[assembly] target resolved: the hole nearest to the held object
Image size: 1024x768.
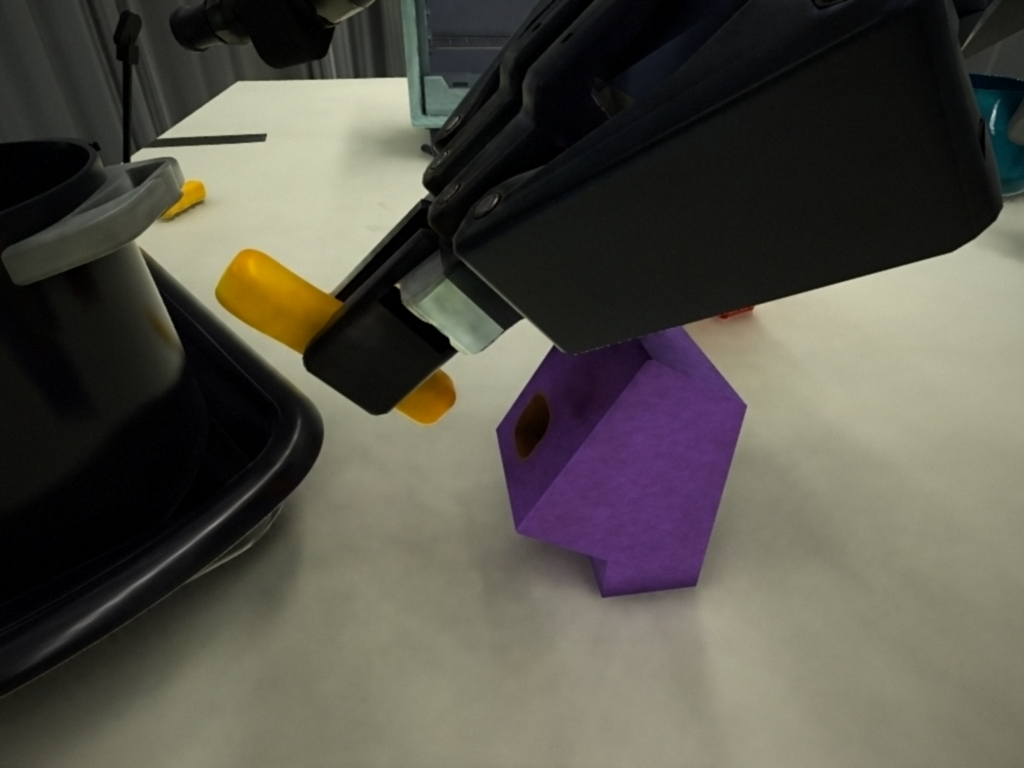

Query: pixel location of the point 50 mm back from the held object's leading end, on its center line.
(245, 281)
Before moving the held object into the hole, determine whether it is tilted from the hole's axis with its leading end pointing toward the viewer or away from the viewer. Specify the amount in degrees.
Away, 7 degrees
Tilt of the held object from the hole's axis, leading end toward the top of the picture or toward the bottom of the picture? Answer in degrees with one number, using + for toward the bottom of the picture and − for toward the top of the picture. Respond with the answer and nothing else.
10
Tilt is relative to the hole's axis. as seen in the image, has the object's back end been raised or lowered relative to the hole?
it's been raised.
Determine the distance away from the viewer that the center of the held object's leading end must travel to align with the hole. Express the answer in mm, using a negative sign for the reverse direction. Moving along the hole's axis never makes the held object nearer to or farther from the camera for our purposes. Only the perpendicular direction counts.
-4
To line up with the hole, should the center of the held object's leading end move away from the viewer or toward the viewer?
Toward
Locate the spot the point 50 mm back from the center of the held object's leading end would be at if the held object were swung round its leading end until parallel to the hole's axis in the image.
(224, 321)
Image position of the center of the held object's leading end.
(445, 405)
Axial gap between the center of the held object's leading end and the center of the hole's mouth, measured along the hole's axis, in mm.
21 mm
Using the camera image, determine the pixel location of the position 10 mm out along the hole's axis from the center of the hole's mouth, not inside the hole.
(495, 411)
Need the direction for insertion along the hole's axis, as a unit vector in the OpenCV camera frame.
[0.85, 0.36, 0.38]
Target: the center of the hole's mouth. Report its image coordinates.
(531, 425)
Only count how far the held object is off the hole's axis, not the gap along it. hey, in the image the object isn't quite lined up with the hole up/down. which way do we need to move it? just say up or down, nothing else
up
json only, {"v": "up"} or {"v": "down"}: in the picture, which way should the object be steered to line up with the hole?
{"v": "up"}
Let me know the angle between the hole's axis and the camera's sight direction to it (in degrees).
64 degrees
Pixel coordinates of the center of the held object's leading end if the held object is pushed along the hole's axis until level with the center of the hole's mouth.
(520, 433)
